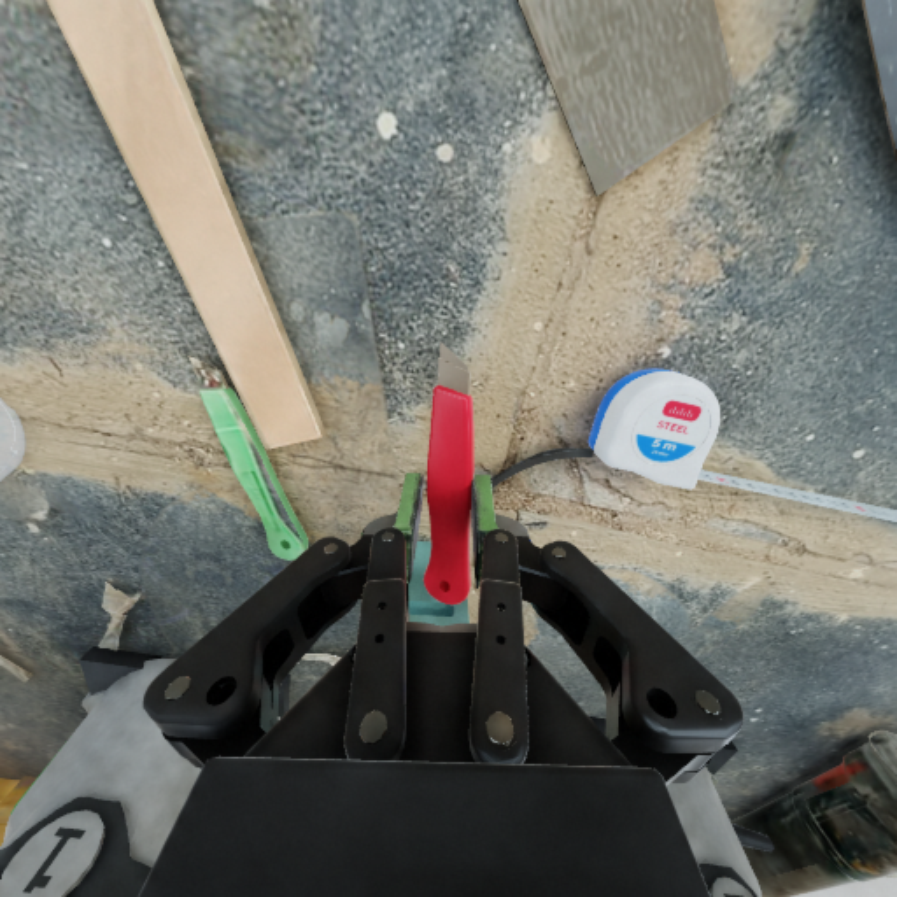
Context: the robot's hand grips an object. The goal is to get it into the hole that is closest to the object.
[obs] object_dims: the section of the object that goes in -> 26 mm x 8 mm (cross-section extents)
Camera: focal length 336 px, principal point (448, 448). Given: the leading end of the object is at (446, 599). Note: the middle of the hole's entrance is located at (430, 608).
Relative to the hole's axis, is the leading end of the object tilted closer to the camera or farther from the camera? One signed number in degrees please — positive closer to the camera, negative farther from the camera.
-0.3
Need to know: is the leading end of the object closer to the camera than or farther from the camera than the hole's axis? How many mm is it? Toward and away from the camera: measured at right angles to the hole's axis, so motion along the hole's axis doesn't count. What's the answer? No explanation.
0.6 mm farther
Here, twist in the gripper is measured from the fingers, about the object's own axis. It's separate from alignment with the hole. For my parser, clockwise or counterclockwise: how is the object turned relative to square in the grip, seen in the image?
clockwise
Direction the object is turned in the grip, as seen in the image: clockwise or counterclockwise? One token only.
clockwise
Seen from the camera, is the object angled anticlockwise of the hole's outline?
No
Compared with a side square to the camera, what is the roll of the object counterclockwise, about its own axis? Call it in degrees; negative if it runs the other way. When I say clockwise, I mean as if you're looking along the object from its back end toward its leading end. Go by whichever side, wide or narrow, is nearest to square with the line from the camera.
-18.5
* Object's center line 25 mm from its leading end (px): (447, 565)
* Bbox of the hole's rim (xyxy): [406, 600, 454, 616]
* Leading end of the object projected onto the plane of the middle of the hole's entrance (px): (445, 609)
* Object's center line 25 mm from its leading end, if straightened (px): (450, 565)
